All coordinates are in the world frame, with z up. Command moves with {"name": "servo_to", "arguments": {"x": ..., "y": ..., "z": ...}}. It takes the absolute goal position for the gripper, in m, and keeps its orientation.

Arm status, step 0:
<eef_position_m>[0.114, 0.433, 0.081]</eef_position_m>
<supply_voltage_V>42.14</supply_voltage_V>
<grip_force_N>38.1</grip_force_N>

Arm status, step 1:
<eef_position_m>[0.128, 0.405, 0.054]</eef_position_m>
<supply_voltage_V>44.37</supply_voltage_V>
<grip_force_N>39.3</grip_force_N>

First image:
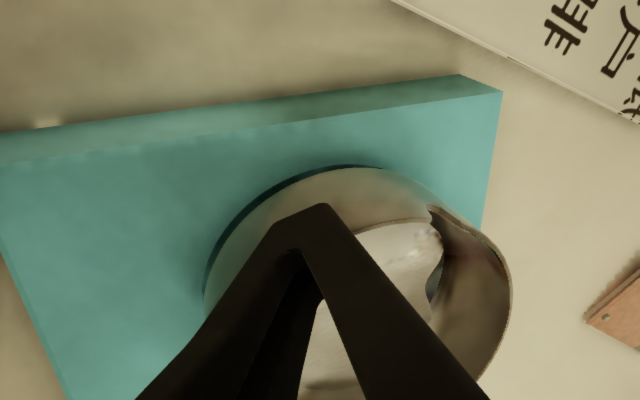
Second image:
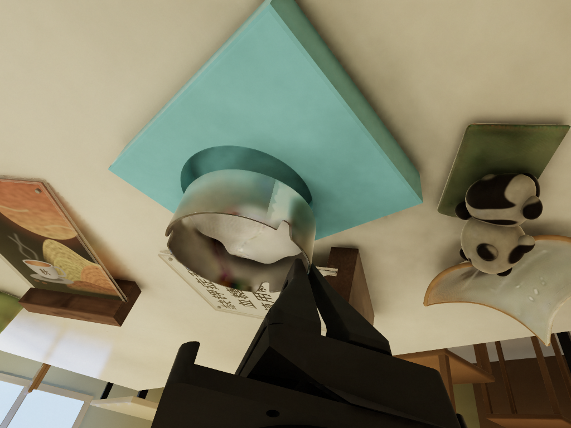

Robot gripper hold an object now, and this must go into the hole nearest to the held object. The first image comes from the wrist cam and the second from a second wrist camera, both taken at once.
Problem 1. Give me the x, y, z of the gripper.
[0.128, 0.405, 0.054]

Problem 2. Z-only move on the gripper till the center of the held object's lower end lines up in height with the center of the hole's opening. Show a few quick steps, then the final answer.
Now at [0.128, 0.405, 0.054]
Move by [0.000, 0.000, -0.011]
x: 0.128 + 0.000 = 0.128
y: 0.405 + 0.000 = 0.405
z: 0.054 - 0.011 = 0.043
=> {"name": "servo_to", "arguments": {"x": 0.128, "y": 0.405, "z": 0.043}}

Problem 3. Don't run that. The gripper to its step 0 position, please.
{"name": "servo_to", "arguments": {"x": 0.114, "y": 0.433, "z": 0.081}}
